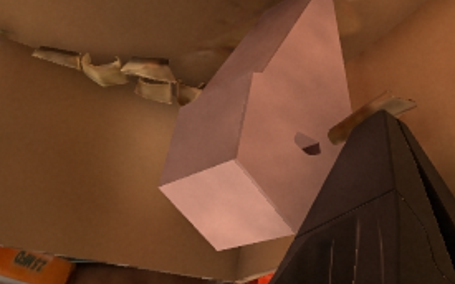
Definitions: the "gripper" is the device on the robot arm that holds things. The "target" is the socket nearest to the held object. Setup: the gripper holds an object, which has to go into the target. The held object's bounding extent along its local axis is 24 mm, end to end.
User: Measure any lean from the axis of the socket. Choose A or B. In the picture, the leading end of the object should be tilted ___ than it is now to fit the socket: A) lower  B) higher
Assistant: B

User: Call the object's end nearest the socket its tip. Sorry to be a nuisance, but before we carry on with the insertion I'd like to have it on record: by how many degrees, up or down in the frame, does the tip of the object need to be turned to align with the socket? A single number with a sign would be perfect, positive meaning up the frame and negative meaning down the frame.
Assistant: +7°

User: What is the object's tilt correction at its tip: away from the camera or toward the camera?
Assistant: The tip needs 19° away from the camera.

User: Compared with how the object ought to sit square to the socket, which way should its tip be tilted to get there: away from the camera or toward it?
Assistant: Away from the camera

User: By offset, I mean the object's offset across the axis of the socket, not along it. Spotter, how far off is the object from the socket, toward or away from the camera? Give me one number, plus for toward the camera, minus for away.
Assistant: -7.1 mm

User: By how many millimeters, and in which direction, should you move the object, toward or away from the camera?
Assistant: 7.1 mm toward the camera
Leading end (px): x=330, y=138
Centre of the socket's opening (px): x=307, y=145
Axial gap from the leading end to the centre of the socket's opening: 1.5 mm
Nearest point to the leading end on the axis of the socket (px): x=311, y=143
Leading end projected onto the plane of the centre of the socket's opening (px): x=326, y=139
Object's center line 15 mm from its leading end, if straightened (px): x=376, y=122
